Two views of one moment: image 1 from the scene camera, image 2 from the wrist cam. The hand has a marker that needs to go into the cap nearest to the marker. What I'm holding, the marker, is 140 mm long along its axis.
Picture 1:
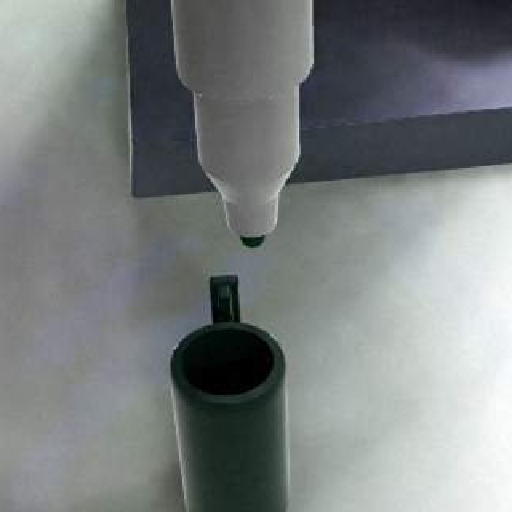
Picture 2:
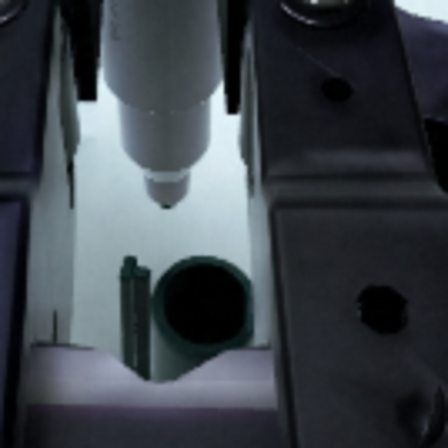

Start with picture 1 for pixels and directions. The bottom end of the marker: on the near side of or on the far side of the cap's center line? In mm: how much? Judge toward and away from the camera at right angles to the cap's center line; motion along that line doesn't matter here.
Far side, 7.1 mm

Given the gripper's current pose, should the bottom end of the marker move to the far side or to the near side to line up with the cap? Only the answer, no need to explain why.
Near side

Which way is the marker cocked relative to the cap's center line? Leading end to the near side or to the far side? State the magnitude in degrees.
Near side, 1°

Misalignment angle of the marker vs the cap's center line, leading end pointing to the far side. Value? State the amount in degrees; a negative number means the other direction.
-1

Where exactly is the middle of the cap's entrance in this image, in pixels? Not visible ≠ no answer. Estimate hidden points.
[227, 361]

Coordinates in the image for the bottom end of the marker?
[253, 244]

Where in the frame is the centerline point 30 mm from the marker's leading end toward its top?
[244, 64]

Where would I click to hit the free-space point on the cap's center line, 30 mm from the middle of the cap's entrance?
[215, 203]

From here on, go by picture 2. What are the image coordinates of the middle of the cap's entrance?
[205, 303]

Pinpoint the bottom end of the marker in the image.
[167, 203]

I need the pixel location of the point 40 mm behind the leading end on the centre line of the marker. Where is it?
[161, 13]

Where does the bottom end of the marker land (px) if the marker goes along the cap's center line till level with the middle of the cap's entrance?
[168, 267]

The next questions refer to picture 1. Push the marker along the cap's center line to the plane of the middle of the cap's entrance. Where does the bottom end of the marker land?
[257, 326]

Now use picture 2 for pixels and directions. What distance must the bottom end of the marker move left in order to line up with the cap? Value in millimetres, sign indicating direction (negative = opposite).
-6.1
